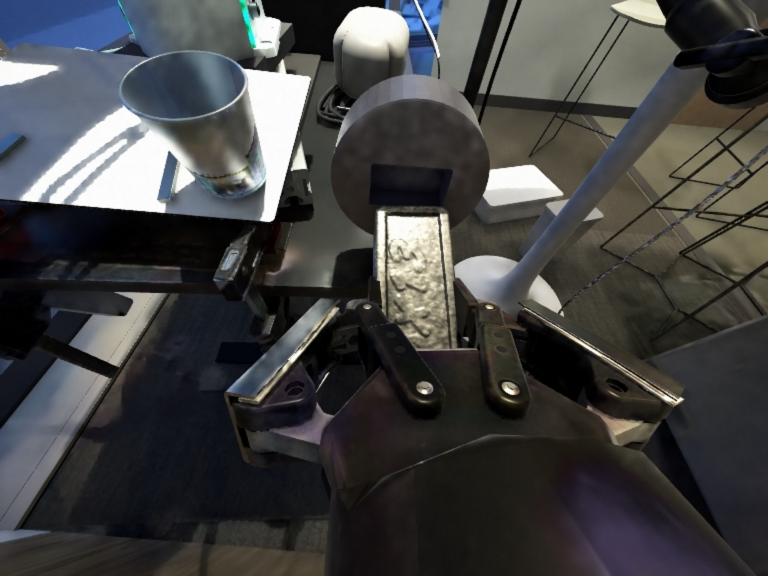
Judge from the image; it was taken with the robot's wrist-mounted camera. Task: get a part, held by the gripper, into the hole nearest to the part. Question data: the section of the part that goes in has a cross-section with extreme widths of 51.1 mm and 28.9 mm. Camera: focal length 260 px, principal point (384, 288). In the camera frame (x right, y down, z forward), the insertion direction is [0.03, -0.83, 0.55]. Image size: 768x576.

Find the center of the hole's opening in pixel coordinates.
(408, 188)
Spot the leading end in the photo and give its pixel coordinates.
(408, 215)
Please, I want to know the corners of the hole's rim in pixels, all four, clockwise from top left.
(369, 162), (454, 169), (441, 210), (368, 204)
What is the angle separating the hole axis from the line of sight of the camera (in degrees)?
35 degrees
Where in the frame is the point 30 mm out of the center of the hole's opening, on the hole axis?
(409, 217)
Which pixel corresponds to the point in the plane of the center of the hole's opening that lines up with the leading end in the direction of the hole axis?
(408, 208)
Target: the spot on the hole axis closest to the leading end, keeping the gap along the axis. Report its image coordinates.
(408, 195)
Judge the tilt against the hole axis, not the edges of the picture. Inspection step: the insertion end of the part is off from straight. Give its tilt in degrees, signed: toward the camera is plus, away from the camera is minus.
16°
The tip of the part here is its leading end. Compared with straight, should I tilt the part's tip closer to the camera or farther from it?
Farther from the camera.
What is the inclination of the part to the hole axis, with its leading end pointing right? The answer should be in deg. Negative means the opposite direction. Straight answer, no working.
-1
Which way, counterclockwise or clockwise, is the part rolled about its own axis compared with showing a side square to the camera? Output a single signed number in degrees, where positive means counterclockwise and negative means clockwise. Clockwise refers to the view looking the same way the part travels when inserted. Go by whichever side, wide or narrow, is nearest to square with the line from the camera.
-10
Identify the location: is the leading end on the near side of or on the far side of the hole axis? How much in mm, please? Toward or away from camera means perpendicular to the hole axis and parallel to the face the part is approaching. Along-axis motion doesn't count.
far side, 17.3 mm
